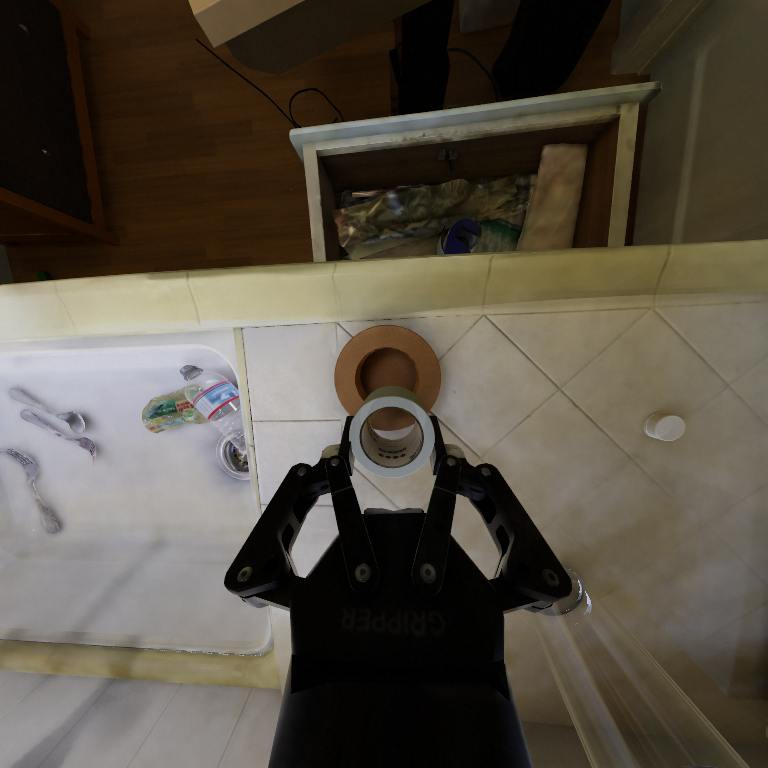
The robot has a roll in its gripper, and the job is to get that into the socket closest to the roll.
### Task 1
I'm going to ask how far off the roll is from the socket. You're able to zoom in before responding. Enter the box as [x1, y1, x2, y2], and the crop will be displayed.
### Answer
[280, 300, 490, 510]
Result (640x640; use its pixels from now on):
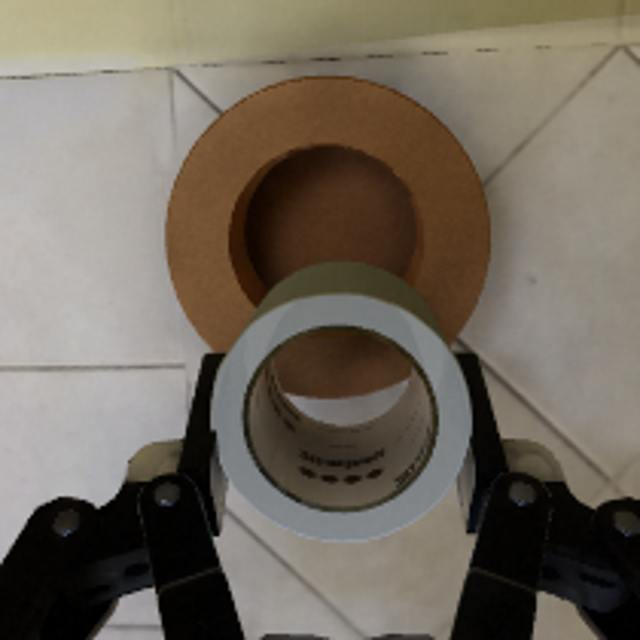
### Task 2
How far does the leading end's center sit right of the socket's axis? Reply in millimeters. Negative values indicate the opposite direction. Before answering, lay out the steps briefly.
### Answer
Leading end at [343, 359], socket at [325, 243]
Gap along the axis ≈ 12.0 mm
Pushed straight in, it lands at [344, 347]
Its miss has a component of 19.1 px right
Scale that way ≈ 3.33 px/mm
Offset = 19.1 / 3.33 = 5.7 mm
So: 5.7
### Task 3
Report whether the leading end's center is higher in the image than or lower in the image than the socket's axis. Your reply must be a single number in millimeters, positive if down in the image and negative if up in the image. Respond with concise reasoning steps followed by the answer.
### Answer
Leading end at [343, 359], socket at [325, 243]
Gap along the axis ≈ 12.0 mm
Pushed straight in, it lands at [344, 347]
Its miss has a component of 104.5 px down in the image
Scale that way ≈ 3.27 px/mm
Offset = 104.5 / 3.27 = 32.0 mm
So: 32.0
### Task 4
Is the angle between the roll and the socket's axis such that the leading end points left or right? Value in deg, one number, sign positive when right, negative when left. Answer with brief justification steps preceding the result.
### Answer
Leading end at [343, 359]
30 mm back along its center line: [341, 394]
If it were straight, that would be at [339, 395]
The difference has a component of 1.5 px right
At about 4.13 px/mm, that's 1.5 / 4.13 = 0.4 mm
Its rear end leans asin(0.4 / 30) = 1° that way, so its leading end points left
So: -1
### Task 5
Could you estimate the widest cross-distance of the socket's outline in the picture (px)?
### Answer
197 px
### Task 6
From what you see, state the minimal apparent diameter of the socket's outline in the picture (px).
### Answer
193 px
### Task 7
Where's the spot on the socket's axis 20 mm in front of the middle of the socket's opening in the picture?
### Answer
[321, 252]
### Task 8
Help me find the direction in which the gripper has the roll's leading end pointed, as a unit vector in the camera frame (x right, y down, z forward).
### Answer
[0.05, -0.13, 0.99]
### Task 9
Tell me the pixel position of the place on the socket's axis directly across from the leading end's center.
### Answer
[323, 248]
